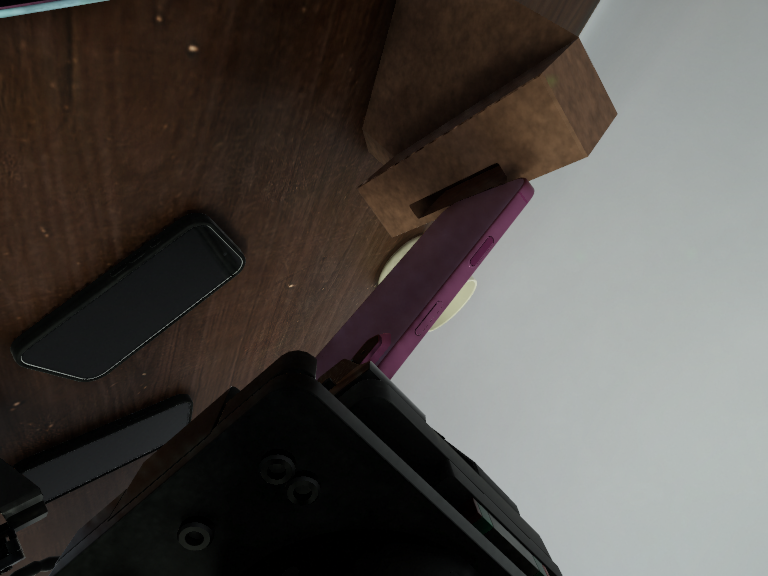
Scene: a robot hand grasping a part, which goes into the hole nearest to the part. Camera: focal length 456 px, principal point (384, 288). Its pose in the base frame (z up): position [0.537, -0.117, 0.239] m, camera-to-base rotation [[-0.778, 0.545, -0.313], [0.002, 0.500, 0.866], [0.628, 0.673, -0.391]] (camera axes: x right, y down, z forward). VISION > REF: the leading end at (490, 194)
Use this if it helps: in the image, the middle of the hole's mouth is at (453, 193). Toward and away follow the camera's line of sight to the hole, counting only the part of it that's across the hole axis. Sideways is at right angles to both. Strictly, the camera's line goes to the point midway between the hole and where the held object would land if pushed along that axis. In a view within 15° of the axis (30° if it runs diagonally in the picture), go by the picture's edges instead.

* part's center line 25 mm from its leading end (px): (465, 224)
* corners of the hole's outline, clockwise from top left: (408, 205), (497, 162), (508, 179), (418, 219)
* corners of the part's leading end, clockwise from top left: (455, 201), (524, 174), (533, 186), (462, 211)
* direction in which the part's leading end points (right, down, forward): [0.61, -0.71, 0.36]
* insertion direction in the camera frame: [0.57, -0.62, 0.54]
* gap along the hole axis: 6.1 mm
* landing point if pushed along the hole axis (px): (495, 189)

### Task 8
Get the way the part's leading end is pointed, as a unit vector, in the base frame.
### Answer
[-0.97, -0.04, -0.23]

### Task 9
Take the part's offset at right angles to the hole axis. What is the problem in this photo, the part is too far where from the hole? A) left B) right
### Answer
B

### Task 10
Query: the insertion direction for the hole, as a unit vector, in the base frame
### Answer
[-0.95, 0.16, -0.27]

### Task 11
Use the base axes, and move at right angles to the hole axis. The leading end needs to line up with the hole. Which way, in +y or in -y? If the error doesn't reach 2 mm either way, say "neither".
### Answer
+y

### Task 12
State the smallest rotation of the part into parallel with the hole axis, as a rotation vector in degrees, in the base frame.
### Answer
[3, -3, -11]

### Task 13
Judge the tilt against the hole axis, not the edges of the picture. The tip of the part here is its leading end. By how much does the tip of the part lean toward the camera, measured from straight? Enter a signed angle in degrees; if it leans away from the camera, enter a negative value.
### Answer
12°

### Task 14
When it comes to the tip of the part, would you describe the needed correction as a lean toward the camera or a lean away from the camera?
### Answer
Away

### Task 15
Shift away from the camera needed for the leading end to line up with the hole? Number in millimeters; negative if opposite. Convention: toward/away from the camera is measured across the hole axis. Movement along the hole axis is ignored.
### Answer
23.3

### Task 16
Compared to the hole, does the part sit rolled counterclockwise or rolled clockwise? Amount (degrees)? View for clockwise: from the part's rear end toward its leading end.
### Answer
2 degrees counterclockwise

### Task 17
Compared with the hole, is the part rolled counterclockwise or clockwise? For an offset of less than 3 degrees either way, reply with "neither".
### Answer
neither

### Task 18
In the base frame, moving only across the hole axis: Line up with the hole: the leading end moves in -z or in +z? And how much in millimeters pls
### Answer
21.5 mm -z
